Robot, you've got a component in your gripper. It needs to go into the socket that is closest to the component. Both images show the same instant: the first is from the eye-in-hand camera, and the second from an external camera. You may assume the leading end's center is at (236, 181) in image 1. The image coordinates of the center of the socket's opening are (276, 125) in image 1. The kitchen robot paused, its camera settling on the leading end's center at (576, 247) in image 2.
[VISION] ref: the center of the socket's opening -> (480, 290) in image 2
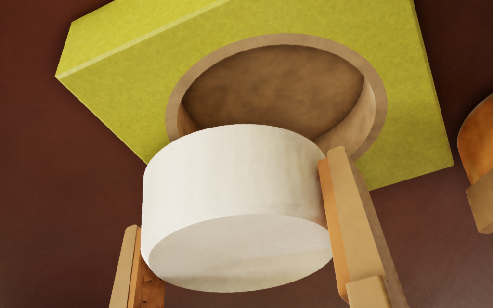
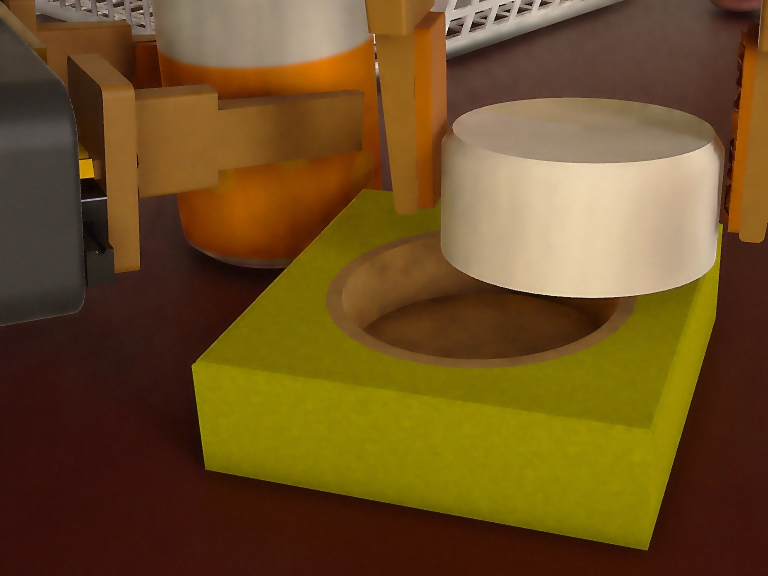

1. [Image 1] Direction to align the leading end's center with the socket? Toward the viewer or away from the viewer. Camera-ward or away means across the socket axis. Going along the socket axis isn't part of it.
Toward
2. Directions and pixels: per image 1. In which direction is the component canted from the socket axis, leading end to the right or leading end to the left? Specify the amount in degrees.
2° left
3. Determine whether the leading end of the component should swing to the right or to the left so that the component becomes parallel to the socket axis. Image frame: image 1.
Right
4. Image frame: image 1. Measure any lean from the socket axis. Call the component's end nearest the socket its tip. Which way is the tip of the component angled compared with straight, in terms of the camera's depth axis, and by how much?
Toward the camera, 5°
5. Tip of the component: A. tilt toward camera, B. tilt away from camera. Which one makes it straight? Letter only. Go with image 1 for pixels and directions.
B
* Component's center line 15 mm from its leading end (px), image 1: (240, 229)
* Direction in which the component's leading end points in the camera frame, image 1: [-0.09, -0.81, 0.57]
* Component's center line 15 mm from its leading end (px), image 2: (580, 171)
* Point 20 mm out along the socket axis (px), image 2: (478, 193)
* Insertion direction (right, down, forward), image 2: [0.05, 0.89, 0.45]
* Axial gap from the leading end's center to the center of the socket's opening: 7.0 mm
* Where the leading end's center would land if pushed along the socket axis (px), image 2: (575, 280)
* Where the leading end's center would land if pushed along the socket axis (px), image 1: (235, 162)
